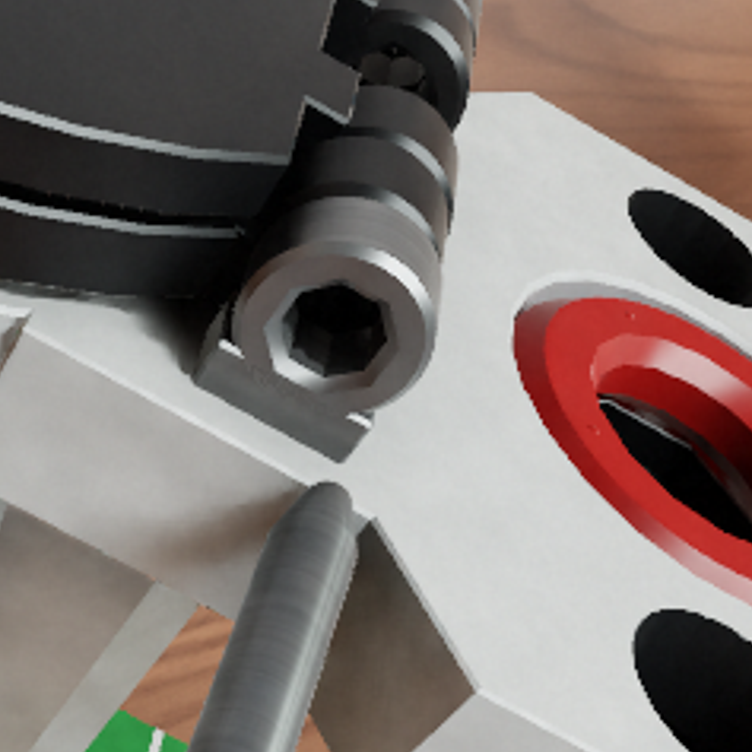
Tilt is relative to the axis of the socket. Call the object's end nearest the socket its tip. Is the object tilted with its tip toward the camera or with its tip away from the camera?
It's tilted 4° with its tip toward the camera.

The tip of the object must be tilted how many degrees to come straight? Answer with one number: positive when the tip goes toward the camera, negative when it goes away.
-4°

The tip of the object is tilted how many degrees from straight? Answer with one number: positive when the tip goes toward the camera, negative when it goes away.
+4°

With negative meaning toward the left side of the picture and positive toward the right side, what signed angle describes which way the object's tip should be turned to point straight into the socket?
-5°

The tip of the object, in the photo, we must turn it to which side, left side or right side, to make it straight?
left

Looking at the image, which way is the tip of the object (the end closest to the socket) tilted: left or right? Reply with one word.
right

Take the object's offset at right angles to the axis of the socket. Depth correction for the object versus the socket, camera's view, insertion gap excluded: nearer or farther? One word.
nearer

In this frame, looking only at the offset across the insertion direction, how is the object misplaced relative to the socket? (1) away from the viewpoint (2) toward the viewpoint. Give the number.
1

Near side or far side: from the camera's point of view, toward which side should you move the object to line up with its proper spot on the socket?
Near side

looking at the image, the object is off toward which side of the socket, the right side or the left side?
the right side
